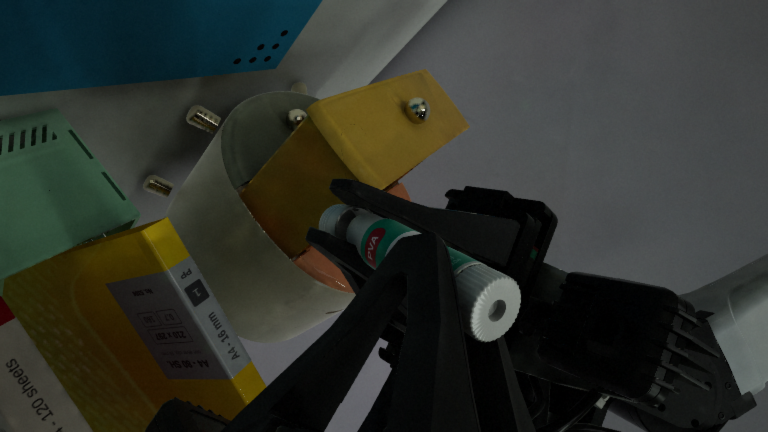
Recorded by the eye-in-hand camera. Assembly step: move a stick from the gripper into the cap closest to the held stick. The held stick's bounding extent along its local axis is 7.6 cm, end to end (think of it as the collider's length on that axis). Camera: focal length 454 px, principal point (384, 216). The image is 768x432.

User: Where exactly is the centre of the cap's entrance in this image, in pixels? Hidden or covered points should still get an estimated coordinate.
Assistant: (356, 229)

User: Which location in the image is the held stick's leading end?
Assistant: (362, 231)

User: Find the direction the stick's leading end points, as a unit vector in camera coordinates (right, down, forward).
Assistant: [-0.51, -0.25, 0.82]

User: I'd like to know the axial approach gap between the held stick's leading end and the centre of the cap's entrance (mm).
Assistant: 2.7

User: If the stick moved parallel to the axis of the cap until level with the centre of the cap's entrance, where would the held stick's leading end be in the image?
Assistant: (360, 231)

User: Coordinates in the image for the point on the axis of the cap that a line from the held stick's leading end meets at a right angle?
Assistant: (359, 230)

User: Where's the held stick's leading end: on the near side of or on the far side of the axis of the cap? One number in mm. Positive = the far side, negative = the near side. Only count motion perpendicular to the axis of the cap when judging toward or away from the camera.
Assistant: +1.6

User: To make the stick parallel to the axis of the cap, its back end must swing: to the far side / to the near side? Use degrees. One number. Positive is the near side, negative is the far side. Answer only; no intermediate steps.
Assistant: +7

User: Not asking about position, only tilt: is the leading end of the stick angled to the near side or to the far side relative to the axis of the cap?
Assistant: near side

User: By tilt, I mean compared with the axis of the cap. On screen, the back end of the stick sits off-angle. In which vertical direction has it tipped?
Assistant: Down

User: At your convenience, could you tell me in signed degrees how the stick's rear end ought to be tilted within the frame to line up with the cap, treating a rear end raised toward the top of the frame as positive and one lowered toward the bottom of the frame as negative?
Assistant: +11°
